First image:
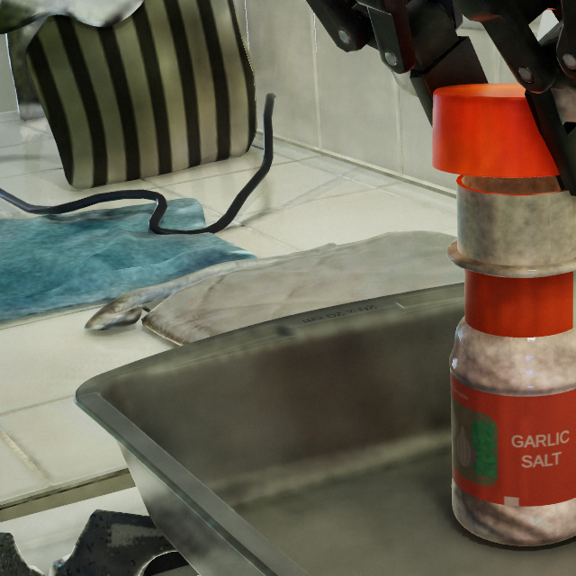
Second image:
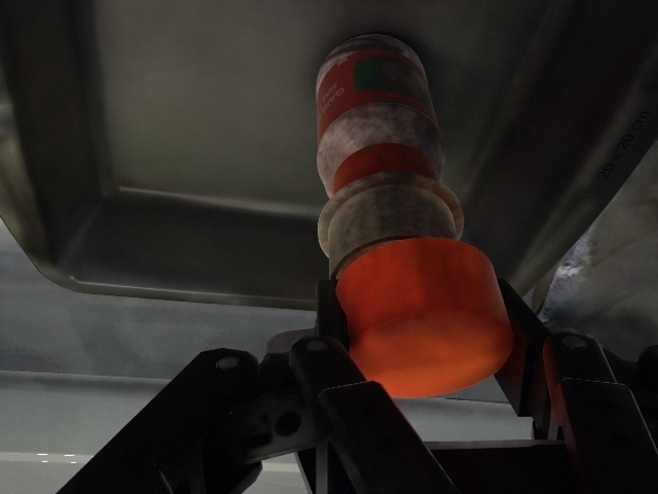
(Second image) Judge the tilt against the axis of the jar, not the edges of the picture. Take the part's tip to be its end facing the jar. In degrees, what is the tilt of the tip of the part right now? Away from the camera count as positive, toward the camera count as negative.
-6°
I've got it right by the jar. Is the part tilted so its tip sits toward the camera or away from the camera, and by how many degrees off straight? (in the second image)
Tip toward the camera, 6°
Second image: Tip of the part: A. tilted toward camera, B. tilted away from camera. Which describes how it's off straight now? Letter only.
A
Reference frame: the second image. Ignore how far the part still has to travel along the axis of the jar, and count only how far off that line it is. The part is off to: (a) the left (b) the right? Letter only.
b
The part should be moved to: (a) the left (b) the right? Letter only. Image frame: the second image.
a
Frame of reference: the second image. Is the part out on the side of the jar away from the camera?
No
